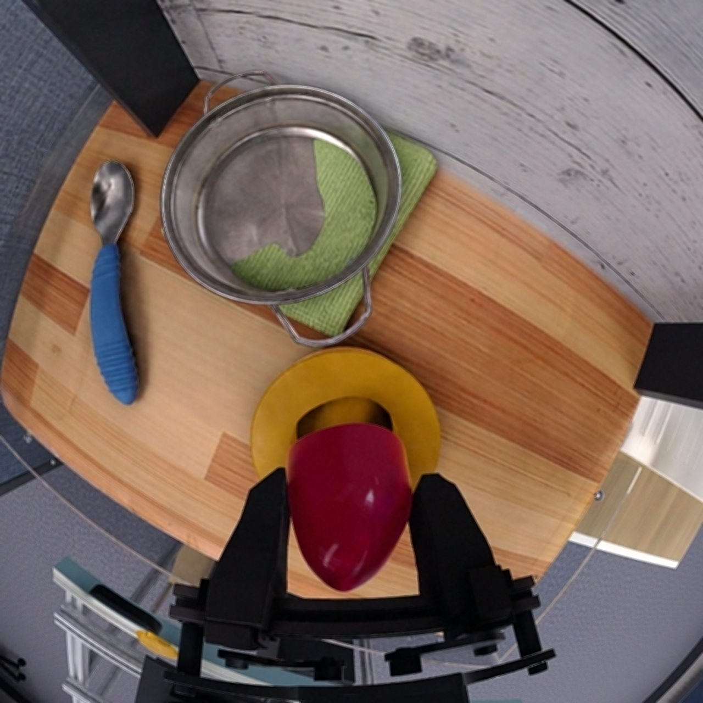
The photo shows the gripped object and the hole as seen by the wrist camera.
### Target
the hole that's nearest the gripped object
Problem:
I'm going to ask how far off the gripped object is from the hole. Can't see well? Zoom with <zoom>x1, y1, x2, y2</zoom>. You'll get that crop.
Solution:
<zoom>190, 350, 480, 640</zoom>
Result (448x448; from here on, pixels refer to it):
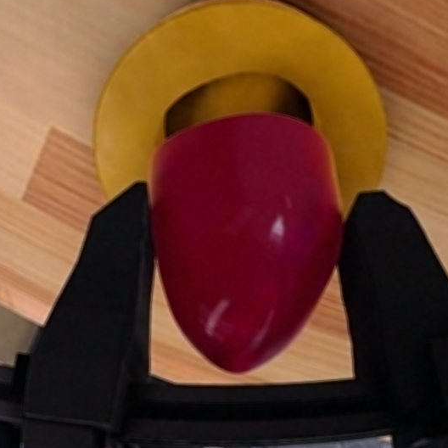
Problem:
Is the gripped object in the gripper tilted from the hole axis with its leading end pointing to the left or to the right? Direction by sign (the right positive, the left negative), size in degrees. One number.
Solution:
0
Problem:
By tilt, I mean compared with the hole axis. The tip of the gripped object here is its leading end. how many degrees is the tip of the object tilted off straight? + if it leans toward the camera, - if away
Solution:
+32°
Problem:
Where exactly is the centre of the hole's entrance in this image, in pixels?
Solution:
(240, 151)
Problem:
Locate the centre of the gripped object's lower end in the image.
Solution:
(242, 172)
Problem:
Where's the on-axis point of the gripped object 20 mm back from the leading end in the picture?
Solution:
(246, 247)
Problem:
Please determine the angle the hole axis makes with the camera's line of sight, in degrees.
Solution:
19°
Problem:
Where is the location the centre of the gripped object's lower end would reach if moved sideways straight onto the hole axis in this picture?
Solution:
(241, 170)
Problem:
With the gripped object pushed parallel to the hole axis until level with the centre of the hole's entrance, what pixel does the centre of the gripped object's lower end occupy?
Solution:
(241, 153)
